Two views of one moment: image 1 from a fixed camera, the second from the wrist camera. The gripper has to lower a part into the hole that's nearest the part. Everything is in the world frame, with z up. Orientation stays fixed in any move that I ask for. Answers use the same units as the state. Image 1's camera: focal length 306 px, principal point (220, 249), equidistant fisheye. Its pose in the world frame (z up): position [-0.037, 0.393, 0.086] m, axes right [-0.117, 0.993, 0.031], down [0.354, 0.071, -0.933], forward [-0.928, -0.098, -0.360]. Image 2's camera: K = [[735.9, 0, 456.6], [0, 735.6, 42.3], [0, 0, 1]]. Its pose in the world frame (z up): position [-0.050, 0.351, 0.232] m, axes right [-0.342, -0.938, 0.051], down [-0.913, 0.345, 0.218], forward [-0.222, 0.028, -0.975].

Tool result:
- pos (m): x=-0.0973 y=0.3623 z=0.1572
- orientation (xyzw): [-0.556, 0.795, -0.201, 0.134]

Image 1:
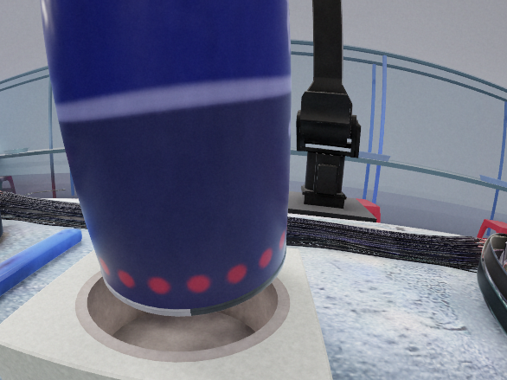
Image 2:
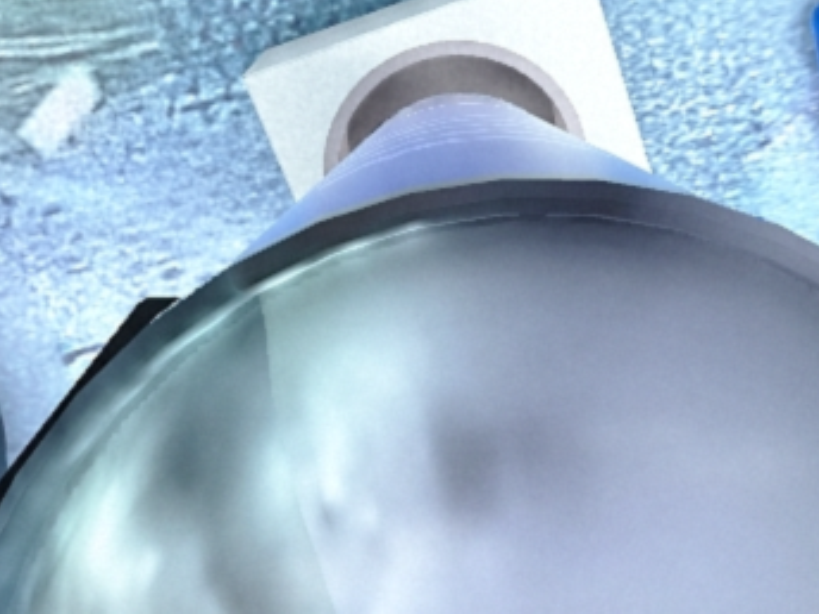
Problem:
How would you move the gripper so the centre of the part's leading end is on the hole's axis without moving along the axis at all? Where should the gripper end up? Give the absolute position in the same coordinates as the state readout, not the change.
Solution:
x=-0.0893 y=0.3601 z=0.1572

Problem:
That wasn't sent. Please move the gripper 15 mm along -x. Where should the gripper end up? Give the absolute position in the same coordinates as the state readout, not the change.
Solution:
x=-0.1123 y=0.3623 z=0.1572

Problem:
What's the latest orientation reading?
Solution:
[-0.556, 0.795, -0.201, 0.134]
